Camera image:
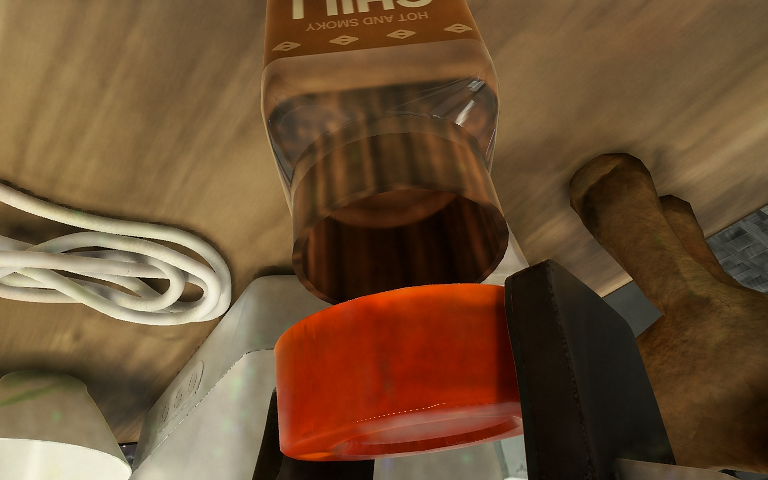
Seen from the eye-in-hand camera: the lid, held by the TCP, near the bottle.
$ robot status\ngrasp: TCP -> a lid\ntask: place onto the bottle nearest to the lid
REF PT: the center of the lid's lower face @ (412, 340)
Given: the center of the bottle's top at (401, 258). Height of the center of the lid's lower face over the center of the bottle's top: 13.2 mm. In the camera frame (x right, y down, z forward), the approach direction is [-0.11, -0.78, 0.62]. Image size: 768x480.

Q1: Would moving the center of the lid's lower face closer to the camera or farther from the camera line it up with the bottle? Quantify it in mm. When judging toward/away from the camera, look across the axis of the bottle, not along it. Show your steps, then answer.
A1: Leading end at (412, 340), bottle at (401, 258)
Gap along the axis ≈ 13.2 mm
Pushed straight on, it lands at (402, 274)
Its miss has a component of 16.4 px farther from the camera
Scale that way ≈ 3.23 px/mm
Offset = 16.4 / 3.23 = 5.1 mm
So: closer, 5.1 mm

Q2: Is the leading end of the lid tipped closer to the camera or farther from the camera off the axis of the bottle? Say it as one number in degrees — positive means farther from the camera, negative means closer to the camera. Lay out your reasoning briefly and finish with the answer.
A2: If it were straight, the lid would be seen about 63° from end-on
It's seen about 72° from end-on
Its tail end leans 72 - 63 = 9° farther from the camera, so its leading end points closer to the camera
So: -9

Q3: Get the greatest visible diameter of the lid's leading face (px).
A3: 278 px

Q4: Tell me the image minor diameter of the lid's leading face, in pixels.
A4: 88 px

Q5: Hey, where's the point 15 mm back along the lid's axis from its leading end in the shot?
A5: (427, 436)

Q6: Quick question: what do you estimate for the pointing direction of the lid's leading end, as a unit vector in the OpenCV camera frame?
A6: [-0.12, -0.86, 0.49]

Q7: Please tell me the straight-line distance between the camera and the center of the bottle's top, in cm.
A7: 8.7 cm

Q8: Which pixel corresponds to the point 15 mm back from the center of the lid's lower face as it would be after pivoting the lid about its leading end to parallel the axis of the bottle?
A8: (427, 432)
